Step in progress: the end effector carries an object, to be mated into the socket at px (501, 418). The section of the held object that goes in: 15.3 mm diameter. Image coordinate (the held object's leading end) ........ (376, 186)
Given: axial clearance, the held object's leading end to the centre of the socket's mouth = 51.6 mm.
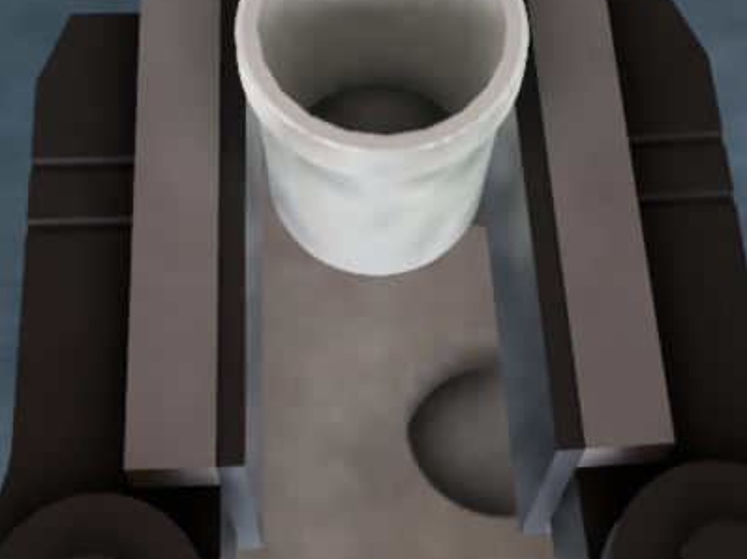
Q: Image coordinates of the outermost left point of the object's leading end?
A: (273, 174)
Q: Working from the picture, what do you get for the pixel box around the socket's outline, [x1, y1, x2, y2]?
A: [404, 326, 599, 516]
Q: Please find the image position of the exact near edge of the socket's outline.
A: (494, 516)
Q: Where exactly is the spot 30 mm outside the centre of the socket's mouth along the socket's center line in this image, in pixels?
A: (524, 310)
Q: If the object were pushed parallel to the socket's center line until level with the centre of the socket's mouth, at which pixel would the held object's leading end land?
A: (379, 407)
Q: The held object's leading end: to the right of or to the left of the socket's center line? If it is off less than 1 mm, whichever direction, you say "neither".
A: left
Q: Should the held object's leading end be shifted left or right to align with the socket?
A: right
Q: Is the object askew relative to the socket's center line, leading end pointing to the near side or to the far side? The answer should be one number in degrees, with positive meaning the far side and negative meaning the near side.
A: -1.2
